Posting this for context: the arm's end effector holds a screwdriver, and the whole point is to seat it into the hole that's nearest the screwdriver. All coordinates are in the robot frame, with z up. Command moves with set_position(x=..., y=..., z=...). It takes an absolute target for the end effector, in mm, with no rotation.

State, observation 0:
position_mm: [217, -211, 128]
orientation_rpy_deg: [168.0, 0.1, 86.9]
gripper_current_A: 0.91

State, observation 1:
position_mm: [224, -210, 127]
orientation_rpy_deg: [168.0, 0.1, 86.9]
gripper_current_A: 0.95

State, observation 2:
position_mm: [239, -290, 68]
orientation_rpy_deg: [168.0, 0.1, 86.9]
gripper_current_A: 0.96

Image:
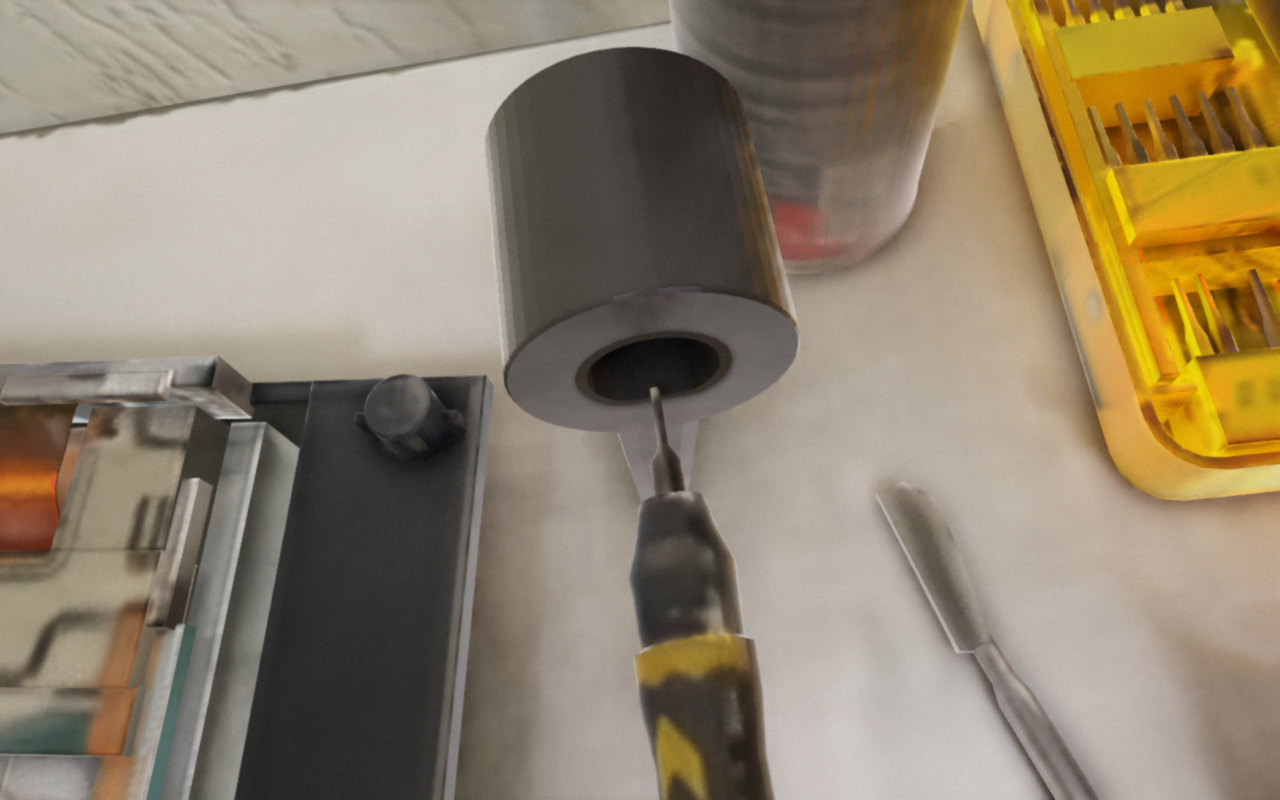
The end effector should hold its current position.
set_position(x=239, y=-290, z=68)
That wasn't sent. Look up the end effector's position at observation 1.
[224, -210, 127]
